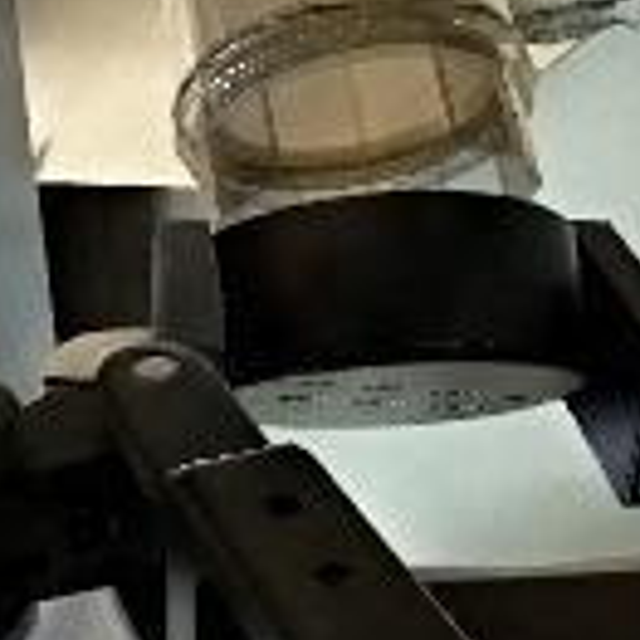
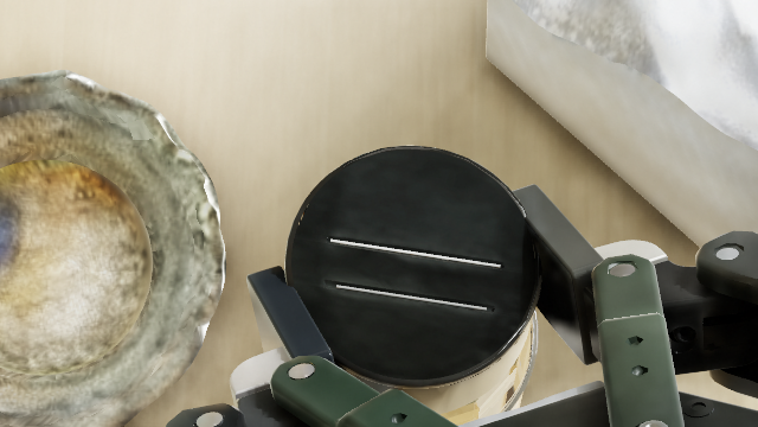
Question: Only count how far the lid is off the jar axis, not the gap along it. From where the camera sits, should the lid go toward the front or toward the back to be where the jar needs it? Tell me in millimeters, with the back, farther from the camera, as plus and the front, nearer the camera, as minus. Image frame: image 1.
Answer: -4.0 mm
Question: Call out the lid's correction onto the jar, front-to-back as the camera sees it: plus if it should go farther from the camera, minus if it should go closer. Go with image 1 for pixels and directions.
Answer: -4.0 mm
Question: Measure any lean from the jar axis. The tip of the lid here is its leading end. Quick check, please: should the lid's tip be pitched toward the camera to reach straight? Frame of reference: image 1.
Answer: No
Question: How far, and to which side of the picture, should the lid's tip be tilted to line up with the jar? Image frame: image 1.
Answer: 7° to the left
